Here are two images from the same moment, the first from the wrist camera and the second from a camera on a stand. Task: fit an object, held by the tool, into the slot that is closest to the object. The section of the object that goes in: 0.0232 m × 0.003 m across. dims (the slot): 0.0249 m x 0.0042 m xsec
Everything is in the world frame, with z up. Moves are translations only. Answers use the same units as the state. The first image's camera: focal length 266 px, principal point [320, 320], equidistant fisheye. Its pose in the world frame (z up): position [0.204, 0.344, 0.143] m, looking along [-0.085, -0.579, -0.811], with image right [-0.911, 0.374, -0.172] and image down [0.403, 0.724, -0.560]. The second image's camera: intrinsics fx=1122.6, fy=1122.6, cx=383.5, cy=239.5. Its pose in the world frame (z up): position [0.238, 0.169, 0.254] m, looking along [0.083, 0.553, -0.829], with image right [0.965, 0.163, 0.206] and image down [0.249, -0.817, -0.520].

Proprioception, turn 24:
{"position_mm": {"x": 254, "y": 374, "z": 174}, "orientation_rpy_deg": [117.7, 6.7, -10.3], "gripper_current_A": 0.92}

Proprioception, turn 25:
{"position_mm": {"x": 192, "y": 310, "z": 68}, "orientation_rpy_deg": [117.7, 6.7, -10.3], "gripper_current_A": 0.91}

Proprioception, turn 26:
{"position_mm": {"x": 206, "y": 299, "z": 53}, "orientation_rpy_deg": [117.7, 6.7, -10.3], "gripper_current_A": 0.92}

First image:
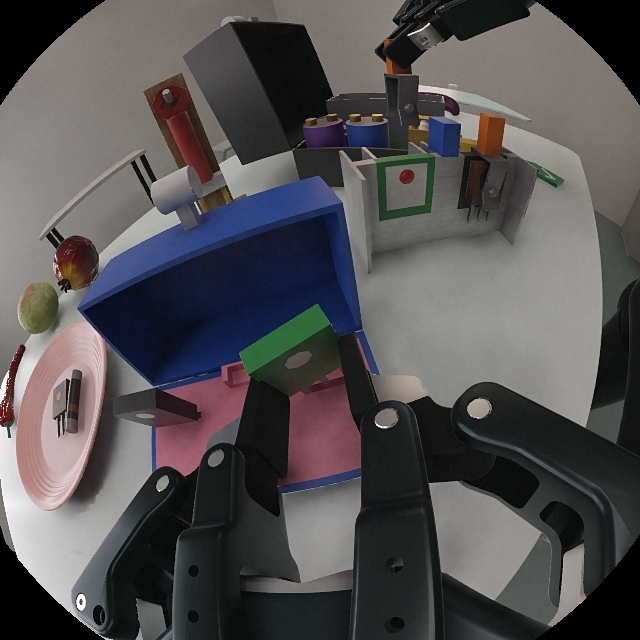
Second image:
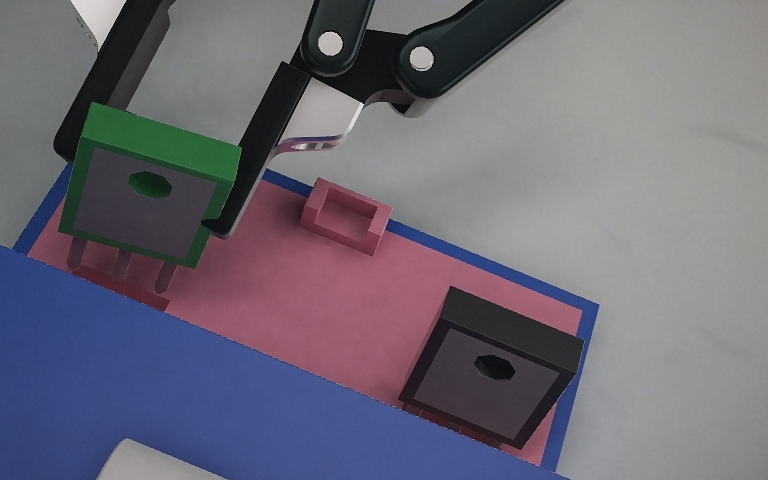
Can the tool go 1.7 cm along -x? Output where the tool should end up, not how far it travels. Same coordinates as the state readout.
{"x": 189, "y": 299, "z": 53}
